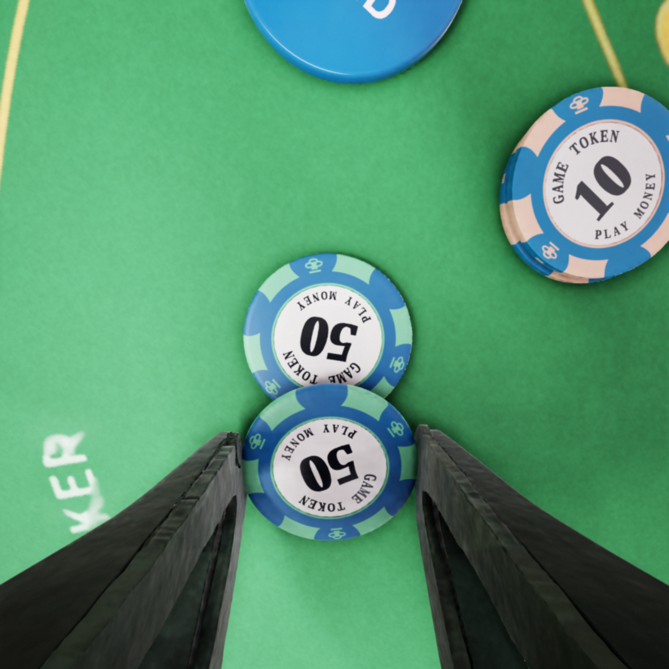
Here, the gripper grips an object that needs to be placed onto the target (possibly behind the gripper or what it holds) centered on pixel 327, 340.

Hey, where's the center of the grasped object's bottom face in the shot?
(329, 461)
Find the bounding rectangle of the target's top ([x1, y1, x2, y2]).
[242, 254, 412, 421]
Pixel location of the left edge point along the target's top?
(241, 341)
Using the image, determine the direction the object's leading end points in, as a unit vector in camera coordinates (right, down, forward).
[-0.02, -0.29, 0.96]
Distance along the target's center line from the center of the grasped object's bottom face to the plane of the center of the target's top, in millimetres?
Can't tell exactly from nearly end-on: roughly 1 to 12 mm. A look from the side would help.
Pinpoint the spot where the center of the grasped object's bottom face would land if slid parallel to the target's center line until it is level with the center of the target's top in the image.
(329, 449)
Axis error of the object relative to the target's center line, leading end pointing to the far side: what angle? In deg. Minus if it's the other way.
-8
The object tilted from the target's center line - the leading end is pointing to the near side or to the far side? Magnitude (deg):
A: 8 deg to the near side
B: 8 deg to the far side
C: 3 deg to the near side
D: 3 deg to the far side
A
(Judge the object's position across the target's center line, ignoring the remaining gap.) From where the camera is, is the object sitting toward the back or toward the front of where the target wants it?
back
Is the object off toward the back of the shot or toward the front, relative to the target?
Toward the back
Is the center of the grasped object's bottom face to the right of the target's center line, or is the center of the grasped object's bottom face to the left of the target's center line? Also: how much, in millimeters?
0.0 mm
